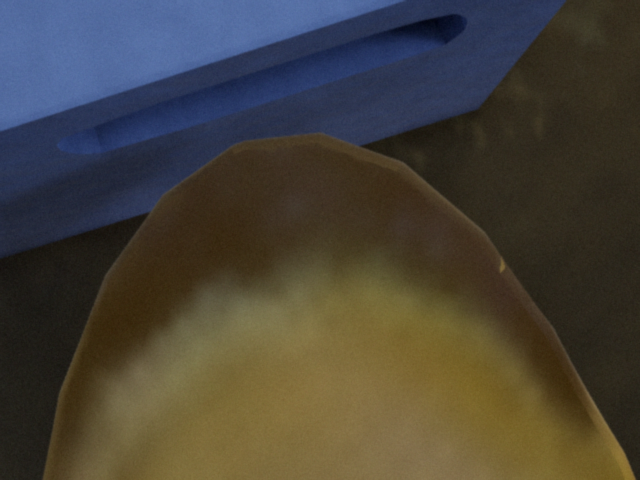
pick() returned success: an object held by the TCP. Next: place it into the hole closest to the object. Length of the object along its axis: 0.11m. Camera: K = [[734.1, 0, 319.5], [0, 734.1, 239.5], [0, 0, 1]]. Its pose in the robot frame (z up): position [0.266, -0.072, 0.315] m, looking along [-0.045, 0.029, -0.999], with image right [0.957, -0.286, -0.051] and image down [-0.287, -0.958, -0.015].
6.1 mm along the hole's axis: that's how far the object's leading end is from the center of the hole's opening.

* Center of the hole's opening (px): (263, 88)
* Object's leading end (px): (281, 137)
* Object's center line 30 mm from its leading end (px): (310, 427)
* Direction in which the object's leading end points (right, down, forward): [-0.10, -0.99, 0.03]
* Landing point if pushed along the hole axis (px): (264, 81)
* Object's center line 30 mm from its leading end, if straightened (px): (366, 416)
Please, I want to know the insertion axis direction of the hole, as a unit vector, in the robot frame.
[-0.01, 1.00, 0.00]
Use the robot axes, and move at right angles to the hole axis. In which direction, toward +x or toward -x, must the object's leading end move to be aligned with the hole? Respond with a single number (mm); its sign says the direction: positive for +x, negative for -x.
-1
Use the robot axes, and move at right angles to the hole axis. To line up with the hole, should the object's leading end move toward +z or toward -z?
-z
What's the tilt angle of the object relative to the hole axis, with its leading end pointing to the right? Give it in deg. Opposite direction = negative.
11.2
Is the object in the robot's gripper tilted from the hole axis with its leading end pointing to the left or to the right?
Right
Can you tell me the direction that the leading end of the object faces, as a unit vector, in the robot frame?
[0.19, 0.98, -0.01]
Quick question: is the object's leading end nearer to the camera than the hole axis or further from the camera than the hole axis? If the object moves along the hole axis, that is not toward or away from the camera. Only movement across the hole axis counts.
Nearer
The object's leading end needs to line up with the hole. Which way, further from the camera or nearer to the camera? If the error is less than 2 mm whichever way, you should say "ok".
Further
